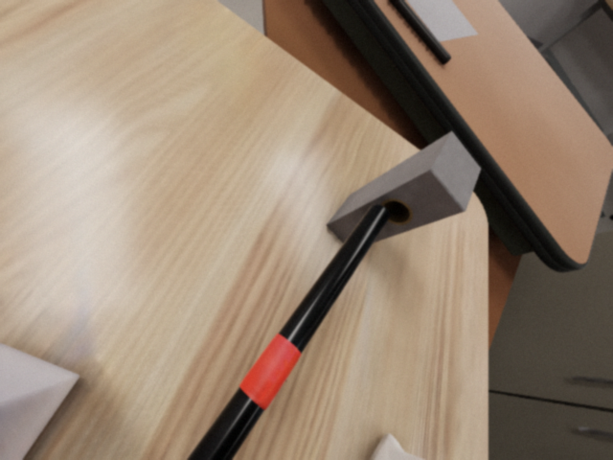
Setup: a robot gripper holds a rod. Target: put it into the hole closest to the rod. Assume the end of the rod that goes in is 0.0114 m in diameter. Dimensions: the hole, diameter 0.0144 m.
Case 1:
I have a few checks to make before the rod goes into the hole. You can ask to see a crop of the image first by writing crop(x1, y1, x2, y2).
crop(350, 170, 450, 270)
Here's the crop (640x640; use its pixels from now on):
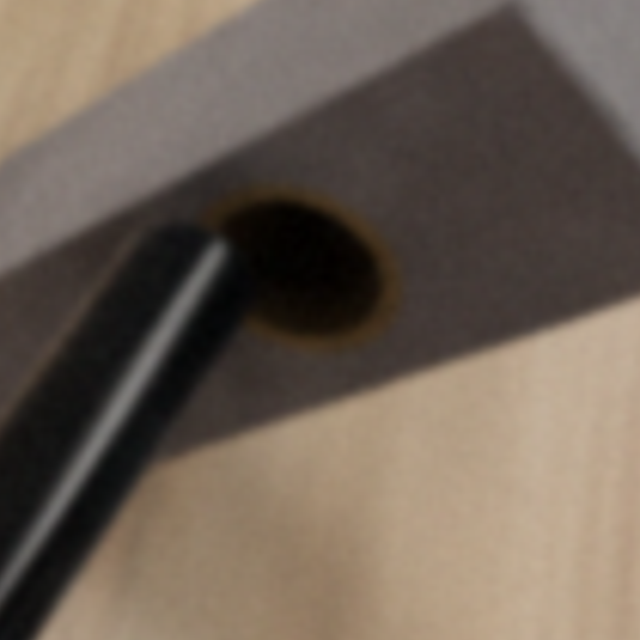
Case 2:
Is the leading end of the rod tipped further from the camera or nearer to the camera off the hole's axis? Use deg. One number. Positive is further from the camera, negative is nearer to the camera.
-3
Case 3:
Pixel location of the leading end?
[194, 267]
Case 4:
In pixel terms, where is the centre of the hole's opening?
[293, 270]
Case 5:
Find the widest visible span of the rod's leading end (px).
141 px
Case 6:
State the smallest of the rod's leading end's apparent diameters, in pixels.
93 px
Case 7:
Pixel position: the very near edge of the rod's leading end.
[219, 225]
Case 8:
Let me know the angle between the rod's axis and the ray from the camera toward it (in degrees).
48°
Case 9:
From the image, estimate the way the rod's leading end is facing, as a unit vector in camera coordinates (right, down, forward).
[0.57, -0.66, 0.49]
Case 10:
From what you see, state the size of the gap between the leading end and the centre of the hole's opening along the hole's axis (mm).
5.5 mm
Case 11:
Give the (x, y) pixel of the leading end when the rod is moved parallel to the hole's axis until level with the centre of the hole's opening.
[220, 227]
